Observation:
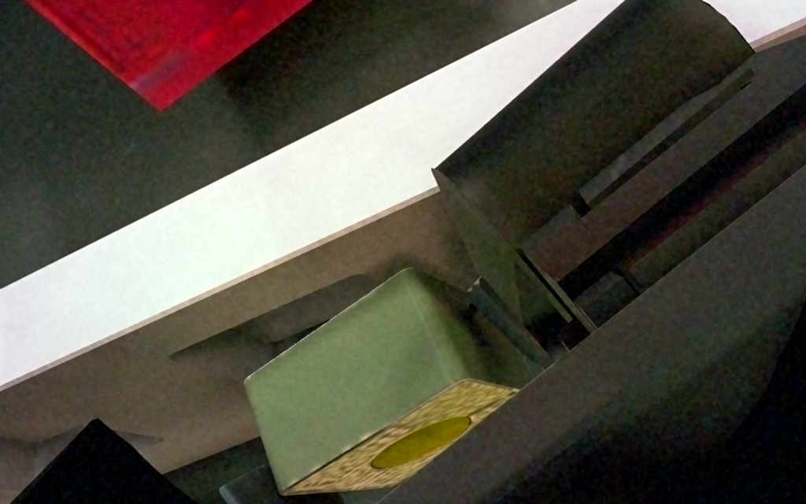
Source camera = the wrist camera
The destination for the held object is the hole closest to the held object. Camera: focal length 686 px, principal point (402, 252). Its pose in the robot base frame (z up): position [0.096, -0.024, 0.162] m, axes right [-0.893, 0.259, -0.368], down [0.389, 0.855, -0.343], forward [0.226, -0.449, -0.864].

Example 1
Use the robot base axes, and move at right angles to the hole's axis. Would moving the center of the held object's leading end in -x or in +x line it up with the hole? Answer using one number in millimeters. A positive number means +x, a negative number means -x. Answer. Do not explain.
13.2

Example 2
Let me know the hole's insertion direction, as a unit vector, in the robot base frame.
[0.00, -1.00, 0.00]
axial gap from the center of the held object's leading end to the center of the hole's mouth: 5.3 mm

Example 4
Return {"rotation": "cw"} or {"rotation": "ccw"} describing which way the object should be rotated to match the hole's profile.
{"rotation": "cw"}
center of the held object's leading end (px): (377, 341)

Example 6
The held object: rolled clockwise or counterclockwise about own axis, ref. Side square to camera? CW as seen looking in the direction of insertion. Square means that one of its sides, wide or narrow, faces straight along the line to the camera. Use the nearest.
counterclockwise
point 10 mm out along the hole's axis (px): (325, 390)
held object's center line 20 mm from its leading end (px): (420, 439)
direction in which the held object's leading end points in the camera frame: [-0.39, -0.80, 0.46]
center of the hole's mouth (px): (314, 342)
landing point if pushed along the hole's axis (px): (370, 315)
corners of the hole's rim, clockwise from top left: (163, 357), (361, 270), (440, 329), (280, 393)

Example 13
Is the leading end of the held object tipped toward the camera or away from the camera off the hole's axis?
away

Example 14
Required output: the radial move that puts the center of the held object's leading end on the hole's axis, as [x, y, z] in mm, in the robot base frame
[13.2, 0.0, -1.4]

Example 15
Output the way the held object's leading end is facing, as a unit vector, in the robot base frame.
[0.14, -0.99, 0.02]

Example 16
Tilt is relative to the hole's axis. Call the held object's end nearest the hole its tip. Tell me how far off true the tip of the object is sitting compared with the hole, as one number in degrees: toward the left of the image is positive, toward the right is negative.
8.1°

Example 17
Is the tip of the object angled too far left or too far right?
Too far left

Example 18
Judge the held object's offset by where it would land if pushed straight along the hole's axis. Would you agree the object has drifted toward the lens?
Yes
